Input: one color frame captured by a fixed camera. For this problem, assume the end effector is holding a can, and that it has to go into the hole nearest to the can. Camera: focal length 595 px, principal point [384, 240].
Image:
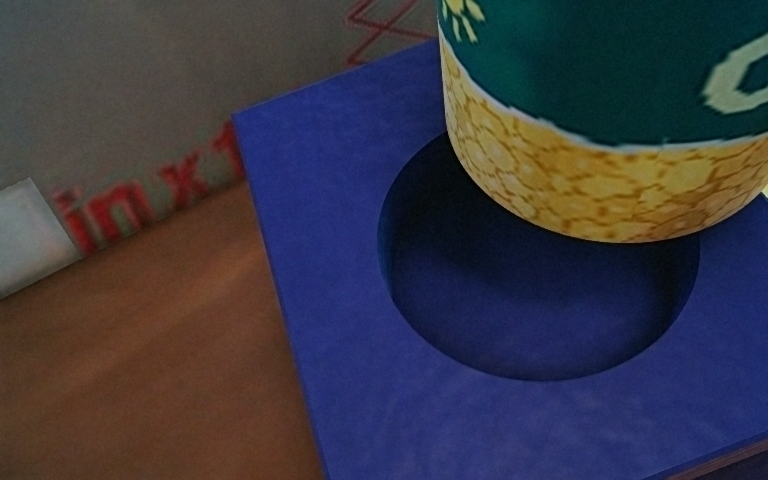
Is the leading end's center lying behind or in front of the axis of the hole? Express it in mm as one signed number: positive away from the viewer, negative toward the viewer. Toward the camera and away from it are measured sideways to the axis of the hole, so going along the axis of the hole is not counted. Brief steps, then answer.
Leading end at [606, 104], hole at [529, 228]
Gap along the axis ≈ 16.4 mm
Pushed straight in, it lands at [595, 154]
Its miss has a component of 80.9 px away from the viewer
Scale that way ≈ 3.77 px/mm
Offset = 80.9 / 3.77 = 21.5 mm
Final answer: 21.5
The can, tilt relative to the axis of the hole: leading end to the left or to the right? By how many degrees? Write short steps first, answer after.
Leading end at [606, 104]
20 mm back along its center line: [627, 26]
If it were straight, that would be at [623, 25]
The difference has a component of 3.5 px to the right
At about 6.14 px/mm, that's 3.5 / 6.14 = 0.6 mm
Its back end leans asin(0.6 / 20) = 2° that way, so its leading end points to the left
Final answer: 2° left
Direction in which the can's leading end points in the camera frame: [0.15, 0.48, 0.87]
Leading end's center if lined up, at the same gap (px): [532, 184]
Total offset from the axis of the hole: 24.3 mm
